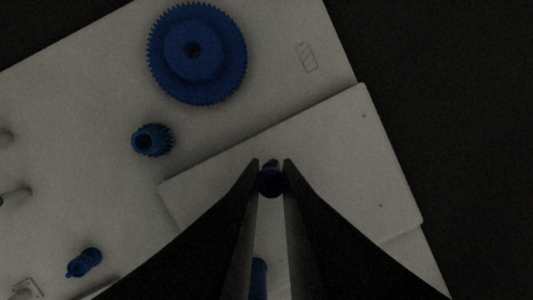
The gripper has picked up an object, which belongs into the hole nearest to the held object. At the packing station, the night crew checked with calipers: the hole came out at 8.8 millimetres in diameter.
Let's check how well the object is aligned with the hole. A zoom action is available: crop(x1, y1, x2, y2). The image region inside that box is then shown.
crop(200, 110, 300, 210)
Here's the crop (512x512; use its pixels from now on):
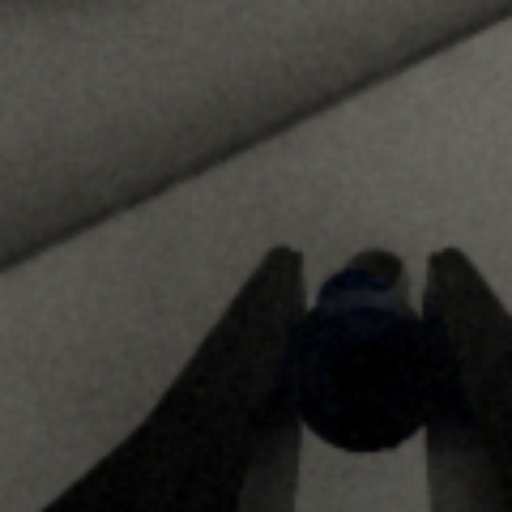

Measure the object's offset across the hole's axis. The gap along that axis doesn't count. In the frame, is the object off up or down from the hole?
up

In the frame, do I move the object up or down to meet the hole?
down
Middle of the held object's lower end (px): (353, 304)
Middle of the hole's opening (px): (374, 284)
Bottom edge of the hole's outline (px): (374, 319)

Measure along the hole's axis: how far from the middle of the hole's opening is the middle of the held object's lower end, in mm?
Unclear when looking along the axis: roughly 12 to 28 mm. A look from the side would settle it.
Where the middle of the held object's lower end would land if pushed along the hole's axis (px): (347, 266)
